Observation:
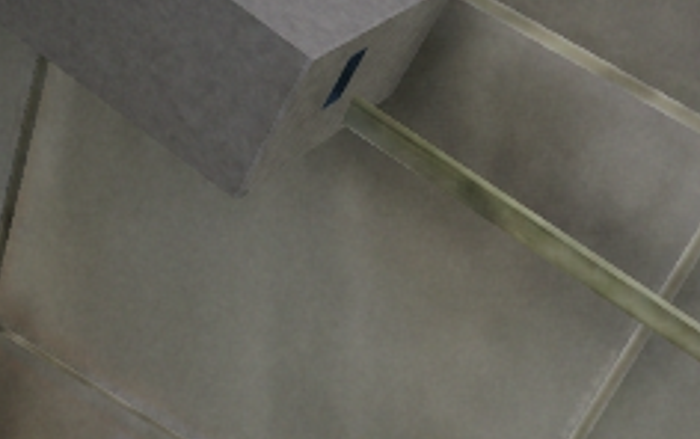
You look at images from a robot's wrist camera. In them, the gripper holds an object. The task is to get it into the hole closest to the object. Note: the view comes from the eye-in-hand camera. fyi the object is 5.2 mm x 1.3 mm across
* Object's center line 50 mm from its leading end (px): [675, 326]
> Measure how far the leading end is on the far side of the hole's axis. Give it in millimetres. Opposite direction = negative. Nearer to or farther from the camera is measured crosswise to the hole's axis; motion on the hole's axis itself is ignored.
-2.4
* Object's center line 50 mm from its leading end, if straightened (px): [666, 346]
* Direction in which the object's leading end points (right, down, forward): [-0.83, -0.56, -0.05]
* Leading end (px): [348, 109]
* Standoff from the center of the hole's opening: 3.3 mm
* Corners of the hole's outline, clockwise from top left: [350, 57], [368, 47], [339, 98], [321, 109]
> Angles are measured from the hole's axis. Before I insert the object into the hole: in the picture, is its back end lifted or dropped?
Lifted
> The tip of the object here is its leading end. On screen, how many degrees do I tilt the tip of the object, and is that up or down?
3°, up
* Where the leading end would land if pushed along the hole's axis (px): [327, 93]
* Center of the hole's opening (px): [344, 78]
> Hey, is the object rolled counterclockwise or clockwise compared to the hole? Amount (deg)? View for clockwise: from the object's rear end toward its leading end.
Can't tell exactly from this view: probably between 4° clockwise and 30° counterclockwise. A closer look or another angle would help.
